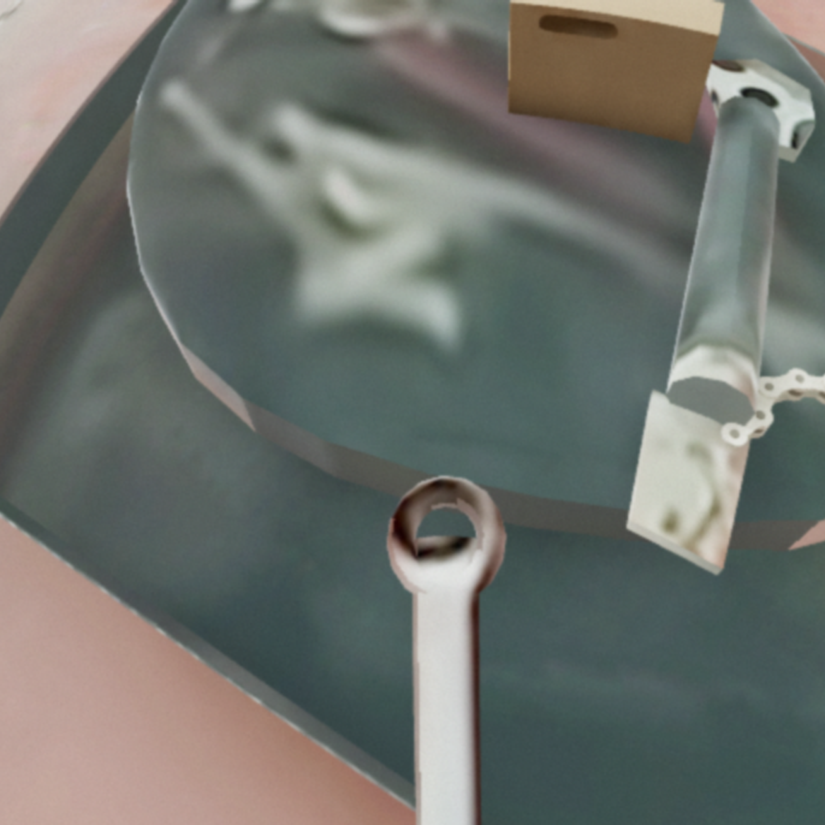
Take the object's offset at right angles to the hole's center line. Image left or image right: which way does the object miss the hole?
Image right

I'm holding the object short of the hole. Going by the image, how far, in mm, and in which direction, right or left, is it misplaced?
5 mm, right

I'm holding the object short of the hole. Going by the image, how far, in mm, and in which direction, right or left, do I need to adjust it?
5 mm, left

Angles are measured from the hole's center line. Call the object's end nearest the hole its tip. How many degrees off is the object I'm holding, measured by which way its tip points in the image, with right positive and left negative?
-13.8°

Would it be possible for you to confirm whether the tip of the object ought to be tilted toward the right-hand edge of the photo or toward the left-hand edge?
It ought to be tilted toward the right-hand edge.

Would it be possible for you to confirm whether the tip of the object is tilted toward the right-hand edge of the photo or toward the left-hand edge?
It is tilted toward the left-hand edge.

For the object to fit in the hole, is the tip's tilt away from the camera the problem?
No

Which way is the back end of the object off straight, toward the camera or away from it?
Away from the camera, by 10.7°.
